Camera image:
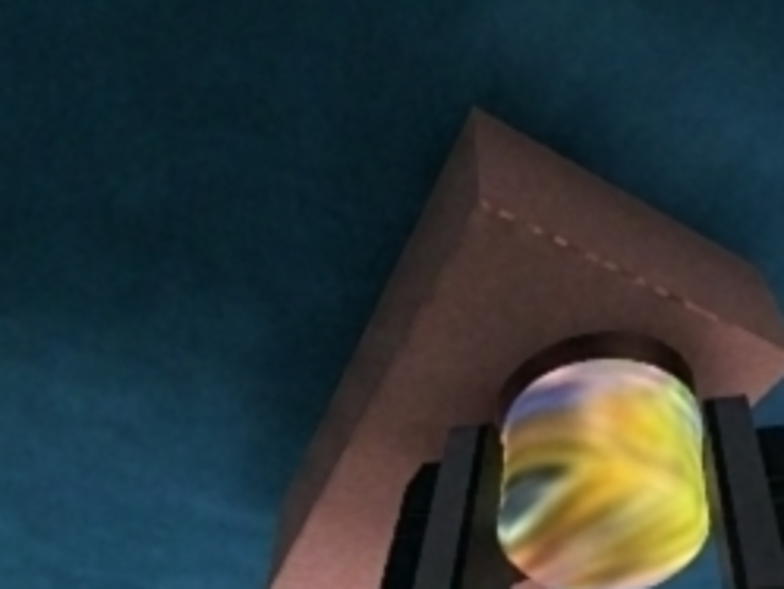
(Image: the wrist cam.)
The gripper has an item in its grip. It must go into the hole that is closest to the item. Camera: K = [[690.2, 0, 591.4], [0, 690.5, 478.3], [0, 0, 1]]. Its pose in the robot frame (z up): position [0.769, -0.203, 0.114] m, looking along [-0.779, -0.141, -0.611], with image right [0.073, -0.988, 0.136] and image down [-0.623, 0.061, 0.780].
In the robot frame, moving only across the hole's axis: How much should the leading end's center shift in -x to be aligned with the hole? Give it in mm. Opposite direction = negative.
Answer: 0
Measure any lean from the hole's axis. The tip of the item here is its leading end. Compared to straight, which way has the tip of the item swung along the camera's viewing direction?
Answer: Away from the camera
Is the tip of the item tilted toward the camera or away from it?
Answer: away
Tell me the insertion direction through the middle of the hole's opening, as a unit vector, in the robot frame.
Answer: [0.00, 0.00, -1.00]
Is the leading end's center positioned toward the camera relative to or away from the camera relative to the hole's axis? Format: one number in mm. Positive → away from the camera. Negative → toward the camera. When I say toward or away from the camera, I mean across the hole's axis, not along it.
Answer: 0
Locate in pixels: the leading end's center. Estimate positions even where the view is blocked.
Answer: [602, 435]
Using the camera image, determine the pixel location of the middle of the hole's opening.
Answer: [595, 410]
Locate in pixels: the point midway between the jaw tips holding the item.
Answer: [603, 474]
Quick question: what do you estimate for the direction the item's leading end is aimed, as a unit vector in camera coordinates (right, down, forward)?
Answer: [-0.01, -0.75, 0.67]
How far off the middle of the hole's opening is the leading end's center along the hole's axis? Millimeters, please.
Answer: 6 mm
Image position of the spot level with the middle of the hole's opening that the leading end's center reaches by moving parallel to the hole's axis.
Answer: [597, 410]
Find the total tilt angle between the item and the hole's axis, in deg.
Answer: 8°
